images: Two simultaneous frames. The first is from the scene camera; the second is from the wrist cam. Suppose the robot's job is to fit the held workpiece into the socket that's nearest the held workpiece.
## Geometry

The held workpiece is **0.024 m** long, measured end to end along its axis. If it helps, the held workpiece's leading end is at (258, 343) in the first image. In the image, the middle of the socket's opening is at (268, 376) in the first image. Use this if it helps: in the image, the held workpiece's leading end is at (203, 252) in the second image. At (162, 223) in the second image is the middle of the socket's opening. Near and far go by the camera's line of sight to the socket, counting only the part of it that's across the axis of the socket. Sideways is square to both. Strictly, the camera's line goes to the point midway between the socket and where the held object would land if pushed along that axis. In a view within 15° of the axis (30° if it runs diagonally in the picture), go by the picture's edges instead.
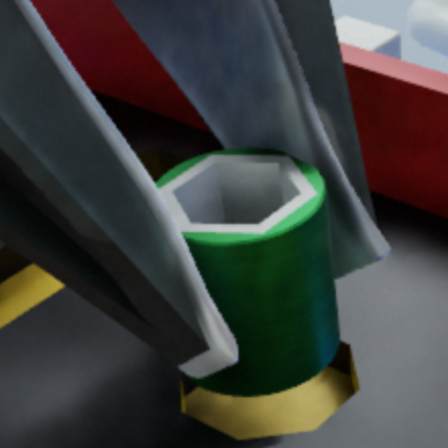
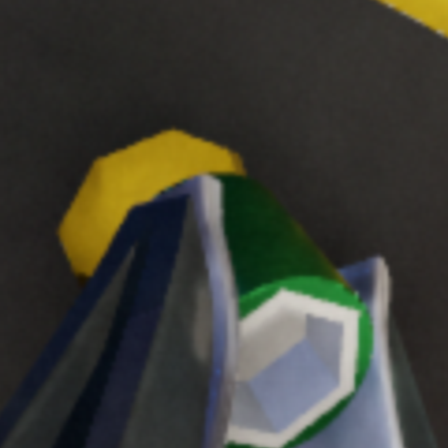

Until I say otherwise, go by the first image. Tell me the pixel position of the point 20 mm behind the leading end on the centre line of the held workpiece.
(240, 219)
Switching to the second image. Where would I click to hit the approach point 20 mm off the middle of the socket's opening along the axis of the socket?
(212, 308)
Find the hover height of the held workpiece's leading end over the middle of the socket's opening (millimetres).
8.1 mm
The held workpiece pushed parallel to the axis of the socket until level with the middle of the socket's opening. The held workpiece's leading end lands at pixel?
(183, 221)
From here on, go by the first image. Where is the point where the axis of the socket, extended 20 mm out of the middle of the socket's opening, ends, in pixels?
(256, 258)
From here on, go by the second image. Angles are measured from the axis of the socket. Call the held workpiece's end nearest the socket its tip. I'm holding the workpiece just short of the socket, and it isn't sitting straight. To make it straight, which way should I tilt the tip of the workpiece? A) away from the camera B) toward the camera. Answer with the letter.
A
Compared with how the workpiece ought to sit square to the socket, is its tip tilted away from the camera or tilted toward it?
Toward it
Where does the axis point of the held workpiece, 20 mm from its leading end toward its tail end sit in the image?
(265, 349)
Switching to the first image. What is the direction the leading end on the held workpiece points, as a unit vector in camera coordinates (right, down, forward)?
[0.03, 0.80, 0.60]
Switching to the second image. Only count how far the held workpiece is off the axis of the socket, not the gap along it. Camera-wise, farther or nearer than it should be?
Farther
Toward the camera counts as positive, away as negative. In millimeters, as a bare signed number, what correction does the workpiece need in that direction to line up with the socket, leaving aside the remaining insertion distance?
1.5
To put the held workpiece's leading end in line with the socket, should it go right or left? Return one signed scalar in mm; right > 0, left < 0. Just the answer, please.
-2.4
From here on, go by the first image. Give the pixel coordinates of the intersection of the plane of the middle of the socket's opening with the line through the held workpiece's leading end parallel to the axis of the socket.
(263, 389)
